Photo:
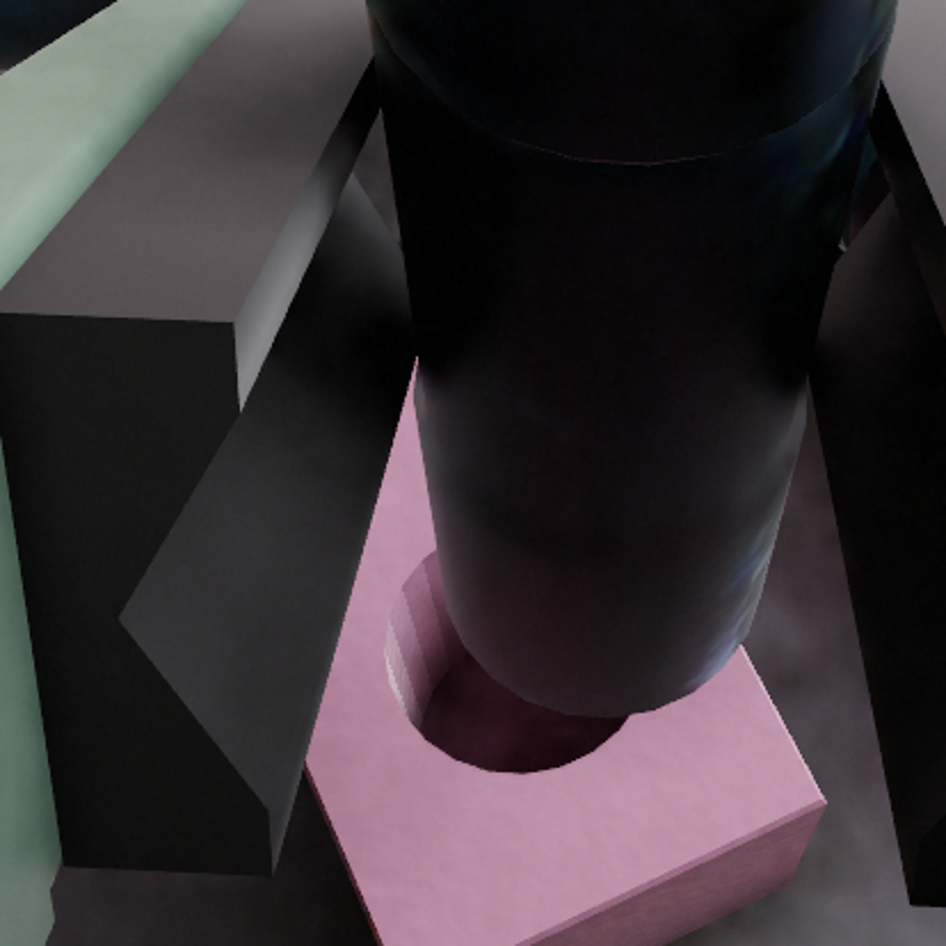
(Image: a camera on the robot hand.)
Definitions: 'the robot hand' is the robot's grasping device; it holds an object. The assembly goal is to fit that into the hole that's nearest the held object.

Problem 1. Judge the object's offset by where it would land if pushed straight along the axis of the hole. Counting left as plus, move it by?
7 mm

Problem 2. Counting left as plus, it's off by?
-7 mm

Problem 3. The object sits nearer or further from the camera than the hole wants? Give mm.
Nearer, 6 mm.

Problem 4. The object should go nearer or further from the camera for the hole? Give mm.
Further, 6 mm.

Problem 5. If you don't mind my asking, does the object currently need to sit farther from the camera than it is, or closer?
farther

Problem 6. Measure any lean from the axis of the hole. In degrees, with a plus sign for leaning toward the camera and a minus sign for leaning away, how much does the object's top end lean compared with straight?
-2°

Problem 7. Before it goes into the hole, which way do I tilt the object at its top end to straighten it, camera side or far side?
Camera side

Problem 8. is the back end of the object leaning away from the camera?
yes
